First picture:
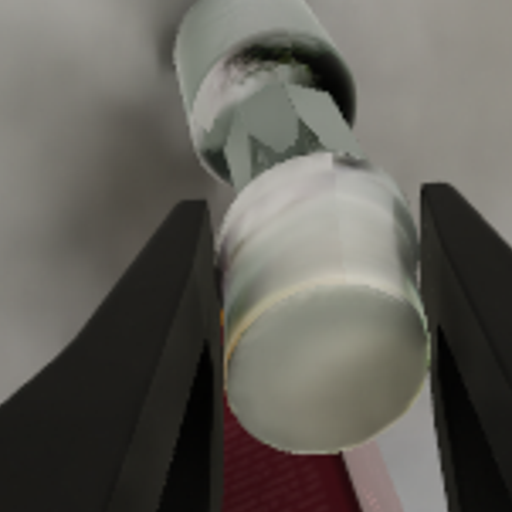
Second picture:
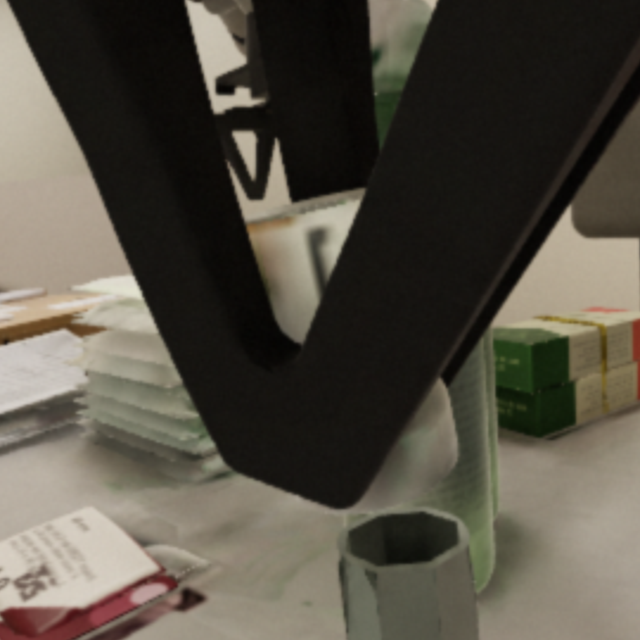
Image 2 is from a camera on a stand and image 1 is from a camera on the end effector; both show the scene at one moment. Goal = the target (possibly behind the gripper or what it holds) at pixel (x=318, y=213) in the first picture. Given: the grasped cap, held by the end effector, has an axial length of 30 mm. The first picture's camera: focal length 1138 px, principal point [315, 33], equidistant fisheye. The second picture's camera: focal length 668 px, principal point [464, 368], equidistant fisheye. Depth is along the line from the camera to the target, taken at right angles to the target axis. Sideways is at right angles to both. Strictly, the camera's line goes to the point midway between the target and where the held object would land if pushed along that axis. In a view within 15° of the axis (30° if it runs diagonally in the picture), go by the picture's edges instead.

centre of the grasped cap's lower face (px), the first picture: [314, 240]
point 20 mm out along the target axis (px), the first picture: [354, 295]
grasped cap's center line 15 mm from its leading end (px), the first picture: [320, 300]
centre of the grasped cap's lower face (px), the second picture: [372, 465]
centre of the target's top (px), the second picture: [402, 537]
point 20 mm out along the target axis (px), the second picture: [386, 374]
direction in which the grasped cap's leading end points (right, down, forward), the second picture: [0.17, 0.93, 0.33]
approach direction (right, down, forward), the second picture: [0.06, 0.97, 0.22]
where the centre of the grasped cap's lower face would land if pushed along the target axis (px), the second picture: [381, 544]
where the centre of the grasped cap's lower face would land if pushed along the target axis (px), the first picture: [298, 202]
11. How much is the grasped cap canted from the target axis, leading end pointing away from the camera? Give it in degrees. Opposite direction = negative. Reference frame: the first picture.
7
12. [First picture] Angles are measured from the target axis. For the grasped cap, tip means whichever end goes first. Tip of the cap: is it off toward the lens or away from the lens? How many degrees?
Away from the lens, 7°
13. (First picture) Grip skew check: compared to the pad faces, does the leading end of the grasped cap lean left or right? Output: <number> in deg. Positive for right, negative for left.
-1
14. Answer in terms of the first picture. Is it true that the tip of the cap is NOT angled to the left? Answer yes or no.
yes
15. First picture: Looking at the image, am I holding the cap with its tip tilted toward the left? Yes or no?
No
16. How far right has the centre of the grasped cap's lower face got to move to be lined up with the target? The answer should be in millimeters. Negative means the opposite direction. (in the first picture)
1.6
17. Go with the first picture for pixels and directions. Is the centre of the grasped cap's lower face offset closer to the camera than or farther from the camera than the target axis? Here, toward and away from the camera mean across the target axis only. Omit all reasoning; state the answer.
closer
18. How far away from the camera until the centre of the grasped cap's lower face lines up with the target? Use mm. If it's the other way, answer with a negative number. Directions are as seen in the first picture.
2.4
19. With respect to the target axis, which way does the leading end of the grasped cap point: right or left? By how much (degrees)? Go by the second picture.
8° right
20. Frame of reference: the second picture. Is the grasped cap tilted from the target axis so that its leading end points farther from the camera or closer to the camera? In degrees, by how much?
5° farther
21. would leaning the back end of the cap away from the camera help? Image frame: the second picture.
yes
